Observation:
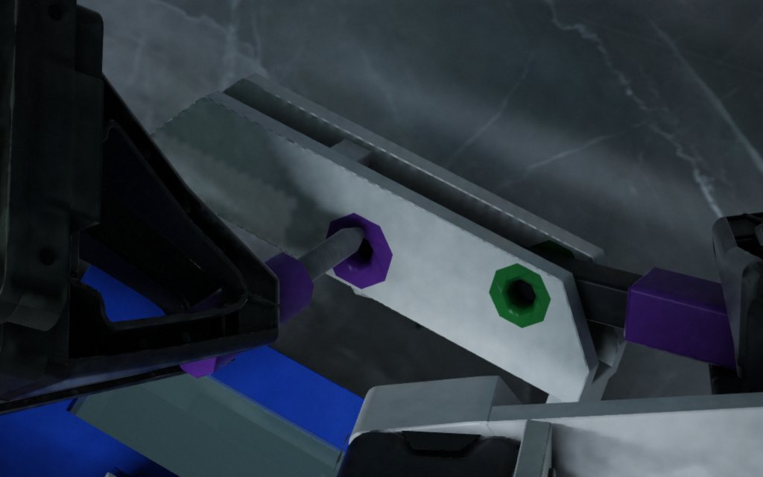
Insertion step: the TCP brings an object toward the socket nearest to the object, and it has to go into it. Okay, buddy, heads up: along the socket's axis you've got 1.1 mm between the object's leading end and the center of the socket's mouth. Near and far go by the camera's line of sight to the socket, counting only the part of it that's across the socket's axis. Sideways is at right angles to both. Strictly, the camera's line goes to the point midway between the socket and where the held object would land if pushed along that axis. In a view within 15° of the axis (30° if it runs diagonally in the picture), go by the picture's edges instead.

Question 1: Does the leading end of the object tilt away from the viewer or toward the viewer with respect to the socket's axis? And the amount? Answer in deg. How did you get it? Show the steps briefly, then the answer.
If it were straight, the object would be seen about 36° from end-on
It's seen about 42° from end-on
Its back end leans 42 - 36 = 6° away from the viewer, so its leading end points toward the viewer
Answer: Toward, 6 degrees

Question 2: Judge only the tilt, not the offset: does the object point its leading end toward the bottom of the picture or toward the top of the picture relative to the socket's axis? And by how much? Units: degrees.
Up, 2 degrees

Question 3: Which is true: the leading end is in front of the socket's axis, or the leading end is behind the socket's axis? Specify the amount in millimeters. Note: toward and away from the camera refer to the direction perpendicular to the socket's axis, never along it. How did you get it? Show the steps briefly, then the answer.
Leading end at (360, 232), socket at (357, 251)
Gap along the axis ≈ 1.1 mm
Pushed straight in, it lands at (363, 230)
Its miss has a component of 15.5 px toward the viewer
Scale that way ≈ 3.56 px/mm
Offset = 15.5 / 3.56 = 4.4 mm
Answer: In front, 4.4 mm
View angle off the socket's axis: 36 degrees
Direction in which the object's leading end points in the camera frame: [0.55, -0.38, 0.75]
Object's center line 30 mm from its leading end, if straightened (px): (290, 275)
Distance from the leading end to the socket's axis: 5.4 mm
